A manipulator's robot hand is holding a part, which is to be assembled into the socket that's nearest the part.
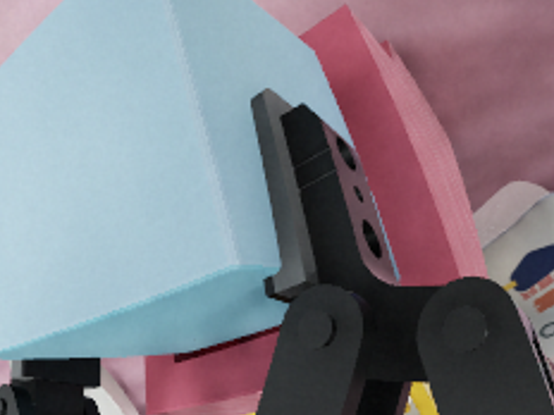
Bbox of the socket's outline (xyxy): [162, 73, 391, 363]
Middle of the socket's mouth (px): x=252, y=220
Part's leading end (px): x=252, y=207
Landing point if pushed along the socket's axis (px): x=266, y=215
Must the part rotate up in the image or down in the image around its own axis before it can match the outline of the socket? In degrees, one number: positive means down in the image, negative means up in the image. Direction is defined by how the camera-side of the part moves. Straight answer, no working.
-1
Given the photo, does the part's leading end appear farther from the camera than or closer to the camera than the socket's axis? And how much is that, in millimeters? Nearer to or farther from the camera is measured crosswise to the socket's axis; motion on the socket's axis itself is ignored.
Closer, 4.4 mm
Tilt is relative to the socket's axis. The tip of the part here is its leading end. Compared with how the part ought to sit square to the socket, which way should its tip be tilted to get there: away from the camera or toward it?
Toward it
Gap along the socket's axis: 7.4 mm
